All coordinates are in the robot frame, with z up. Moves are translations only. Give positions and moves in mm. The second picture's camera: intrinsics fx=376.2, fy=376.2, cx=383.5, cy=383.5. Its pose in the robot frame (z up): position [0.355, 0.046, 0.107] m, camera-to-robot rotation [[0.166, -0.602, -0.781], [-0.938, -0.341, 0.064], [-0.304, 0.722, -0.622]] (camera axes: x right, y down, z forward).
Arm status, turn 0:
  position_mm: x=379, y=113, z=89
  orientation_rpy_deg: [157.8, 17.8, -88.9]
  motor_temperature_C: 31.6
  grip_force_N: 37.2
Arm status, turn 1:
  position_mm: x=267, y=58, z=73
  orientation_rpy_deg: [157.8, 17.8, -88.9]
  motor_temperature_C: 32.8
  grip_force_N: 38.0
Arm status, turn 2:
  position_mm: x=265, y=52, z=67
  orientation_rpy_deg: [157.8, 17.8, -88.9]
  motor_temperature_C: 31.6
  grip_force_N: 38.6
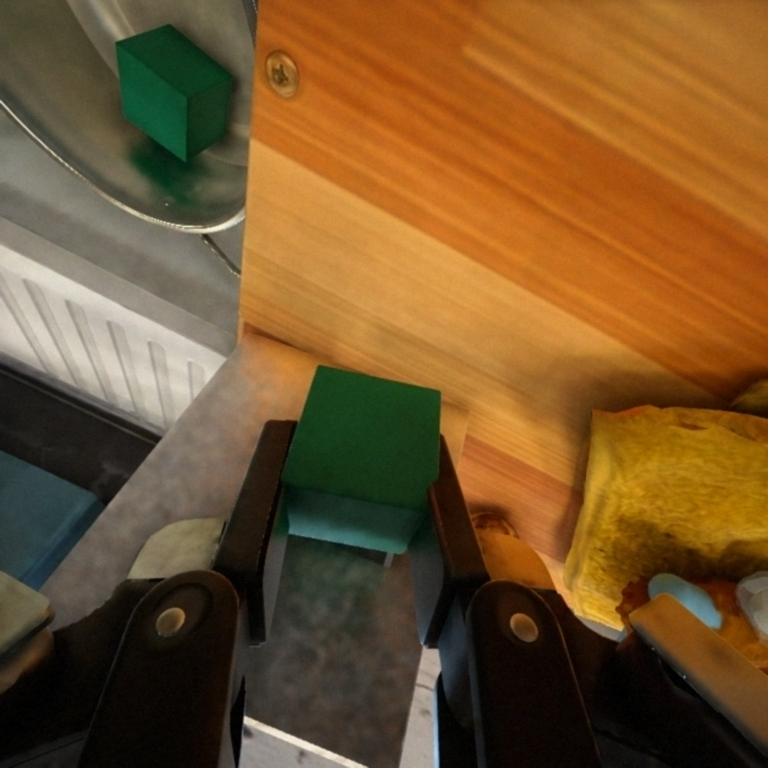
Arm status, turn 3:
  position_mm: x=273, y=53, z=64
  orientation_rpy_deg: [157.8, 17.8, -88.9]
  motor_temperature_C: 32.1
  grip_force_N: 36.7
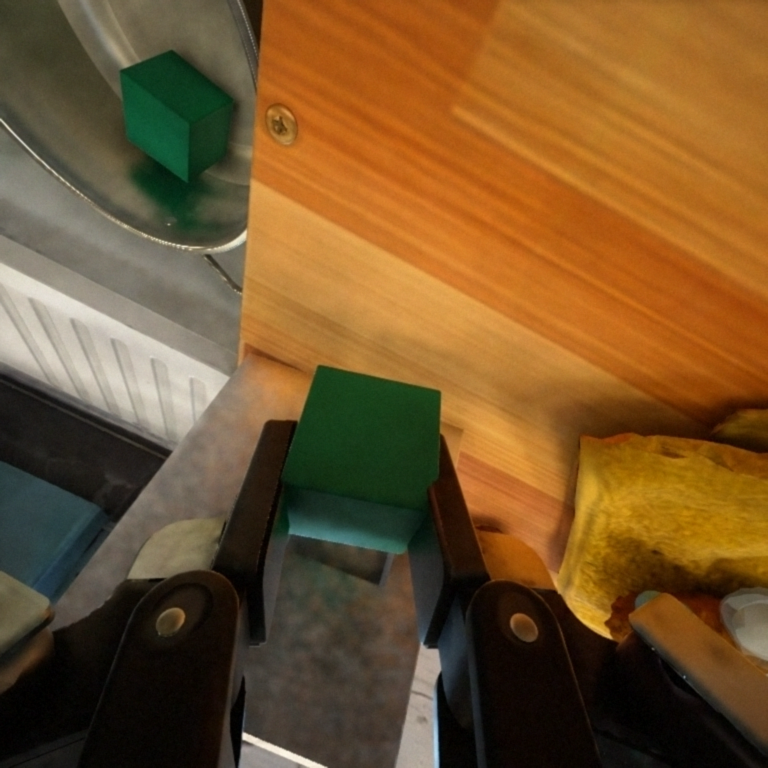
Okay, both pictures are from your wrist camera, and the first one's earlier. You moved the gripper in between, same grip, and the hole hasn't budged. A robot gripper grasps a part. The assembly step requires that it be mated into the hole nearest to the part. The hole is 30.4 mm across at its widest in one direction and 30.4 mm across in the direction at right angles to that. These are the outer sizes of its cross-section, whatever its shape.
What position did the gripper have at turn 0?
x=379, y=113, z=89
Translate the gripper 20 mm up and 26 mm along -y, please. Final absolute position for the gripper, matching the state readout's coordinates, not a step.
x=273, y=27, z=84
